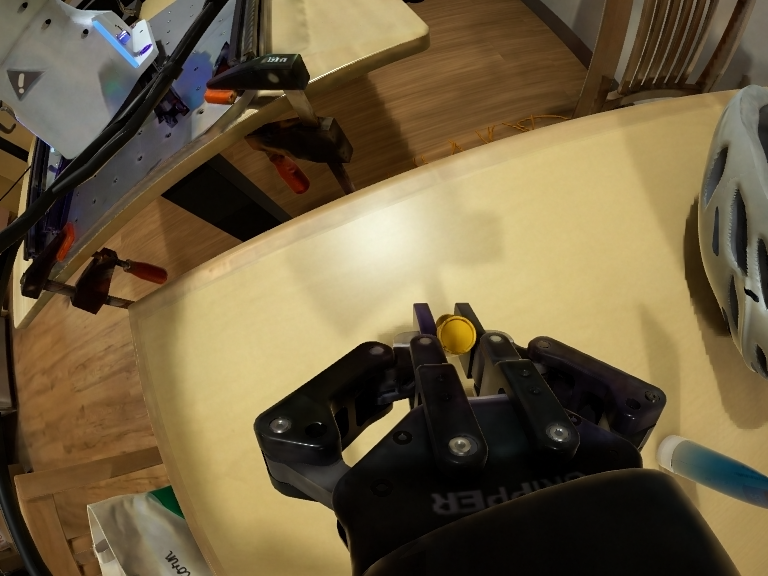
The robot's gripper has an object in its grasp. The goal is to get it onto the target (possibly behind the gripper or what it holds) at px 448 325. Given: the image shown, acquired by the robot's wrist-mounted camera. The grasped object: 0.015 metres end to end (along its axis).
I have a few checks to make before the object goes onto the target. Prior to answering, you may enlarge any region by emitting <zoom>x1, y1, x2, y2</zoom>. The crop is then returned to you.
<zoom>410, 280, 510, 380</zoom>
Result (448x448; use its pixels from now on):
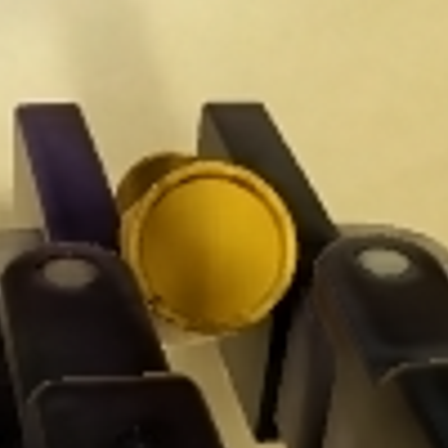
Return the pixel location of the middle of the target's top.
(174, 202)
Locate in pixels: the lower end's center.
(180, 267)
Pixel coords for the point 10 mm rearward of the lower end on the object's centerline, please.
(201, 255)
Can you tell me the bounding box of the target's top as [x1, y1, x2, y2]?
[126, 154, 222, 250]
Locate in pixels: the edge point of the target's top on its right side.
(222, 201)
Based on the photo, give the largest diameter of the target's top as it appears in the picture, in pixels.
97
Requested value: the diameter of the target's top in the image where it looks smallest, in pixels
94
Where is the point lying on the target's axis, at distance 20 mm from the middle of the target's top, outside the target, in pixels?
(180, 191)
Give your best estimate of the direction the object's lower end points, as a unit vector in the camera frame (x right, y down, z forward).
[-0.01, 0.27, 0.96]
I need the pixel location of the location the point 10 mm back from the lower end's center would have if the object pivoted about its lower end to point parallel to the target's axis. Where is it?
(184, 266)
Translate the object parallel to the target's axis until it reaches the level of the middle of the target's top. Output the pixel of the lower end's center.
(170, 271)
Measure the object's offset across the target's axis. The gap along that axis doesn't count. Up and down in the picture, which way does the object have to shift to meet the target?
Up
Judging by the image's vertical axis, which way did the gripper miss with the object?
Down
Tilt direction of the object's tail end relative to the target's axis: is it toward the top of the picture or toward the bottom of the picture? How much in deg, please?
6° up
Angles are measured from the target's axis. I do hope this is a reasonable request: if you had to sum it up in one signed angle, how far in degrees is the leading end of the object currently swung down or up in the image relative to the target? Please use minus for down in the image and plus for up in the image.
-6°
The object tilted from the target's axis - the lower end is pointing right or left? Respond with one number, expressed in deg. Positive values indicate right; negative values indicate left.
-9
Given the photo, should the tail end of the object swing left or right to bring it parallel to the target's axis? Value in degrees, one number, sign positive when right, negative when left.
-9
